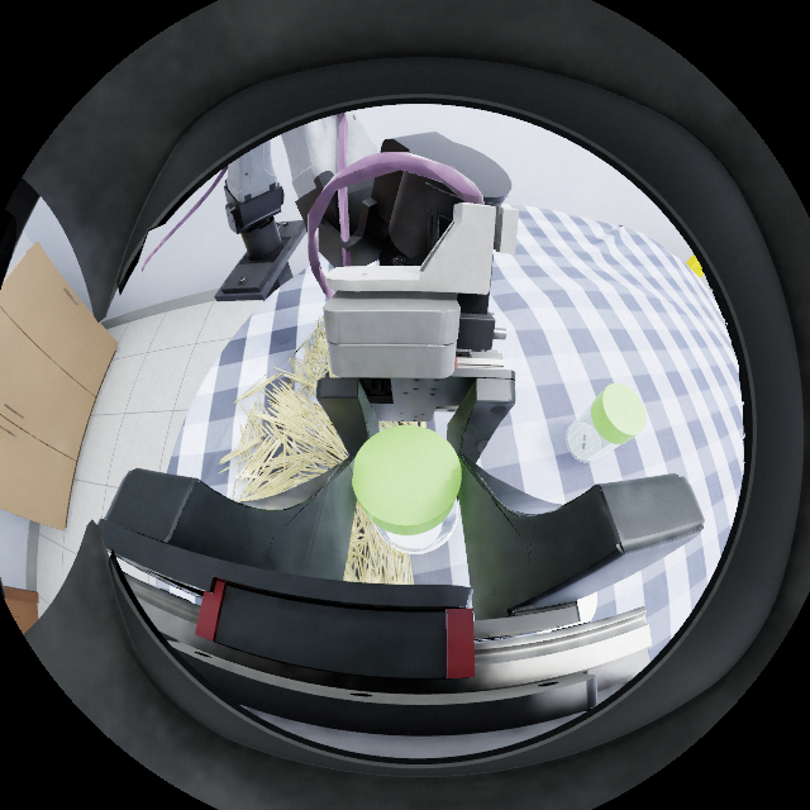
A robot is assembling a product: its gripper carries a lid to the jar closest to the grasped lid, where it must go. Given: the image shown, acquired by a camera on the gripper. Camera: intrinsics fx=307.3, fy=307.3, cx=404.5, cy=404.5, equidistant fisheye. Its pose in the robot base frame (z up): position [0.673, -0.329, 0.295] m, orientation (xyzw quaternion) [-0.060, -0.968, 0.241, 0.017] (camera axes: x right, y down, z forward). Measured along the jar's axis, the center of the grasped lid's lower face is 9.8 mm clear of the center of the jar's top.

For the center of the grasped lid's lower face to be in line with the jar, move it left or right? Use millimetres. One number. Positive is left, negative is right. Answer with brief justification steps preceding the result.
Bottom at (407, 488), jar at (415, 507)
Gap along the axis ≈ 9.8 mm
Pushed straight on, it lands at (407, 492)
Its miss has a component of 8.2 px left
Scale that way ≈ 1.87 px/mm
Offset = 8.2 / 1.87 = 4.4 mm
So: -4.4

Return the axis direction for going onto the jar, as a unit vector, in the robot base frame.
[0.00, 0.00, -1.00]

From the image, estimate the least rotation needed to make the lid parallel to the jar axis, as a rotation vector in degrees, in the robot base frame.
[-8, -1, 0]

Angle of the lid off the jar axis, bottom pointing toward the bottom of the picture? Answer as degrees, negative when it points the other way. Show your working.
Bottom at (407, 488)
20 mm back along its center line: (406, 473)
If it were straight, that would be at (408, 478)
The difference has a component of 5.7 px toward the top of the picture
At about 2.14 px/mm, that's 5.7 / 2.14 = 2.7 mm
Its top leans asin(2.7 / 20) = 8° that way, so its bottom points toward the bottom of the picture
So: 8

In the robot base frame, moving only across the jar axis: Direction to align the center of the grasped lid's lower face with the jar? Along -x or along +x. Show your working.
Move right ≈ 4.4 mm, along [-0.99, 0.12, 0.00]
Move toward the bottom of the picture ≈ 8.7 mm, along [0.12, 0.99, 0.00]
x: 4.4 × -0.99 + 8.7 × 0.12 = -3.3 mm
So: -x

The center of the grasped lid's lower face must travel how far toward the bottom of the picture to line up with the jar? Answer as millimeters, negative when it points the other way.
8.7
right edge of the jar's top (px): (458, 506)
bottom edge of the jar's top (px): (415, 550)
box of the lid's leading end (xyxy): [359, 445, 456, 535]
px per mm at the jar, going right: 1.9
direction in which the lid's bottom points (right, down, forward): [0.04, 0.58, 0.81]
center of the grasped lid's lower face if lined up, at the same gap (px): (416, 504)
